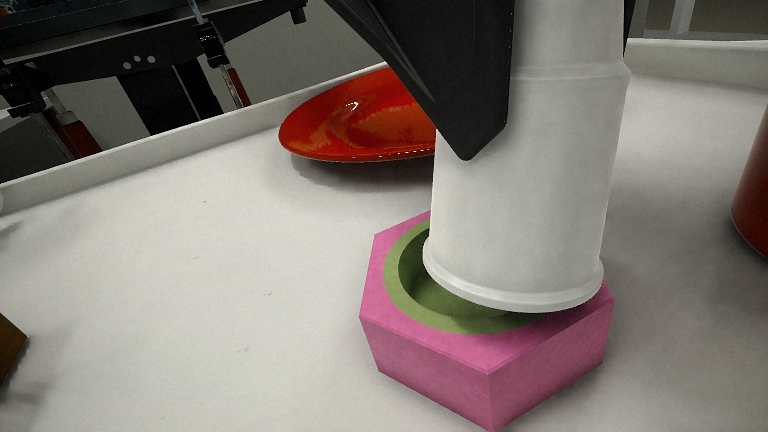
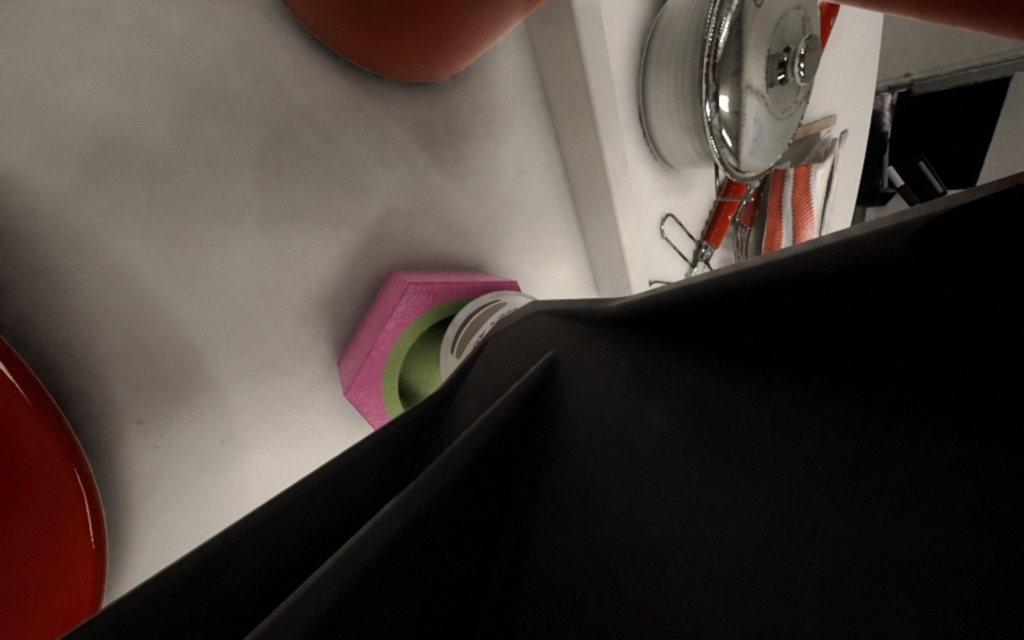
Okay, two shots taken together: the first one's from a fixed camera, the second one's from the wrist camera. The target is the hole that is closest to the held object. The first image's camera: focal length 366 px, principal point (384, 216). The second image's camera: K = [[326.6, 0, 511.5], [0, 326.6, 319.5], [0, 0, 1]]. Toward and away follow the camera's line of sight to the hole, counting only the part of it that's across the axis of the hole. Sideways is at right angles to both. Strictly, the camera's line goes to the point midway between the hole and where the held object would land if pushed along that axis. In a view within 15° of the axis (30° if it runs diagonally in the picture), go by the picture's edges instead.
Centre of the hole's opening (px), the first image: (470, 259)
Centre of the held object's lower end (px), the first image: (506, 260)
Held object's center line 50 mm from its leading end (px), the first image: (529, 62)
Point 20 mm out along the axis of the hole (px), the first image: (465, 207)
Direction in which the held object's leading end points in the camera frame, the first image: [0.04, 0.91, 0.40]
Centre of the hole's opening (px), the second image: (464, 375)
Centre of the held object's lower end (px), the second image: (505, 355)
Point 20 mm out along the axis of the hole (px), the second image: (490, 400)
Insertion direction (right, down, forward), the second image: [-0.52, -0.26, 0.82]
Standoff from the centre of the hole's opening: 8.5 mm
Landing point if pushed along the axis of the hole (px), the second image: (493, 347)
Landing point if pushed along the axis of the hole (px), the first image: (507, 282)
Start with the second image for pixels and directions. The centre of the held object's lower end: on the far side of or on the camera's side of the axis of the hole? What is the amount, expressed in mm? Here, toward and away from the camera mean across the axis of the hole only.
Far side, 2.2 mm
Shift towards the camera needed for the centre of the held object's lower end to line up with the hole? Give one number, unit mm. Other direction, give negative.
2.2
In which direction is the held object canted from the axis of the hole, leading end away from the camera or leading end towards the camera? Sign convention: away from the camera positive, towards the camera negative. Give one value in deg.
14
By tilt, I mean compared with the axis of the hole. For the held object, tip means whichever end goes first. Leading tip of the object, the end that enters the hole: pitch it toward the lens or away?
Toward the lens
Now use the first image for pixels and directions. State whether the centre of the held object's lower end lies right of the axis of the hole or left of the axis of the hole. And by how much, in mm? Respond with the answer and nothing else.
Right, 10.0 mm
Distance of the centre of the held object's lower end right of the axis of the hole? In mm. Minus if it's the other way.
10.0
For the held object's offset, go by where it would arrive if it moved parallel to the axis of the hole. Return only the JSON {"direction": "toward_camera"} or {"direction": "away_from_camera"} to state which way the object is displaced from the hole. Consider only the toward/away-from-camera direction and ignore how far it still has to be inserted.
{"direction": "toward_camera"}
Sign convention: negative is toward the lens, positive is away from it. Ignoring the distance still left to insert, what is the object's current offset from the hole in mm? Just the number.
-10.5
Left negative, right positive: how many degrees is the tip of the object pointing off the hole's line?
-8°
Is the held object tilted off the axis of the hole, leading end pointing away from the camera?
No
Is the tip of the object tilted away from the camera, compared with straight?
No
